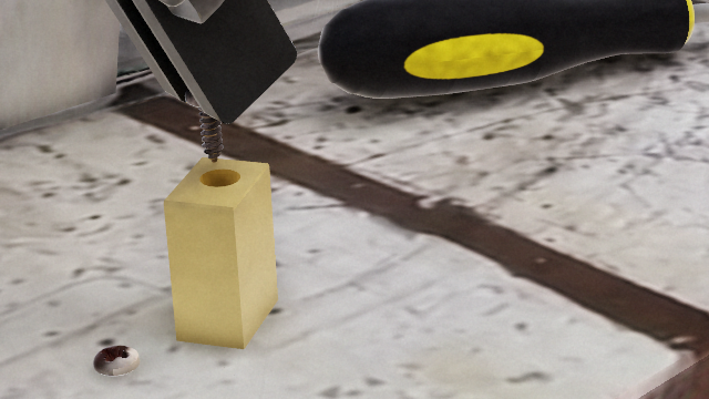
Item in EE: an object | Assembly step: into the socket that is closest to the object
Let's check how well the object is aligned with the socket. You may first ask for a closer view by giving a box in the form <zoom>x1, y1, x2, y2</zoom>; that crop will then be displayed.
<zoom>170, 90, 300, 220</zoom>
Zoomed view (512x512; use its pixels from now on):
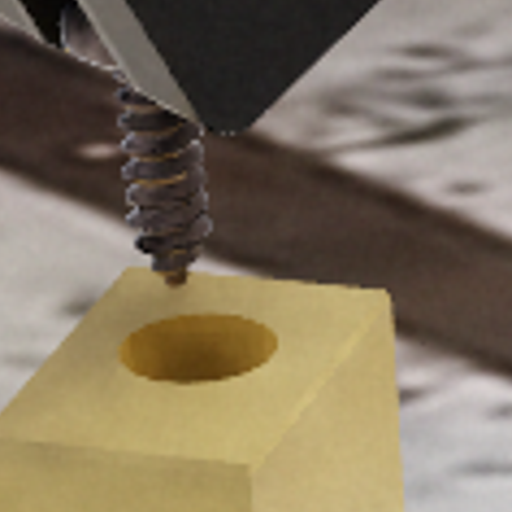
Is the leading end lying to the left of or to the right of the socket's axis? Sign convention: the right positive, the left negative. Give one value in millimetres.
-0.9
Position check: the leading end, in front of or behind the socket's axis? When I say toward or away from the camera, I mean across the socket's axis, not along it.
Behind
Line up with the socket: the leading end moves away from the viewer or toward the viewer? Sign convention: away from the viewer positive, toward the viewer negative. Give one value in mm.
-6.0
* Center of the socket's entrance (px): [198, 348]
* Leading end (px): [176, 282]
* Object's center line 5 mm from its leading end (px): [169, 195]
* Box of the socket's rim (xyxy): [118, 313, 277, 383]
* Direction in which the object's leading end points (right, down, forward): [0.04, 0.89, 0.45]
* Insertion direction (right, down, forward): [0.04, 0.90, 0.44]
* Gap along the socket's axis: 1.0 mm
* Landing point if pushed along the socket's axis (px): [177, 299]
